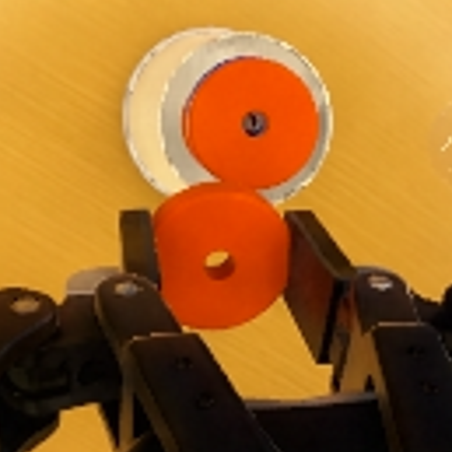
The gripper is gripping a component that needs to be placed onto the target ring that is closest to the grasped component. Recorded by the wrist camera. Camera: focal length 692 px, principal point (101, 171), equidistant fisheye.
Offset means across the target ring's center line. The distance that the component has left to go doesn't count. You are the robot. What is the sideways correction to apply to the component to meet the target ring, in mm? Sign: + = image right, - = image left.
+14 mm
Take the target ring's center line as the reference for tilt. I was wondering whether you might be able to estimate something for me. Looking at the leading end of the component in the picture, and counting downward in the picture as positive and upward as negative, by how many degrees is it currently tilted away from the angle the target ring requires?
-13.1°
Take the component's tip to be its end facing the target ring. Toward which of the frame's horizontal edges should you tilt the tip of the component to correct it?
Toward the bottom edge
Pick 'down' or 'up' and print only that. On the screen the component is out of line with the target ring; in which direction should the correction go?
up
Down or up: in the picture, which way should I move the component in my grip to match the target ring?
up
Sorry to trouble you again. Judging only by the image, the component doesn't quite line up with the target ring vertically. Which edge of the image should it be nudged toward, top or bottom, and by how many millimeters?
Top, 31 mm
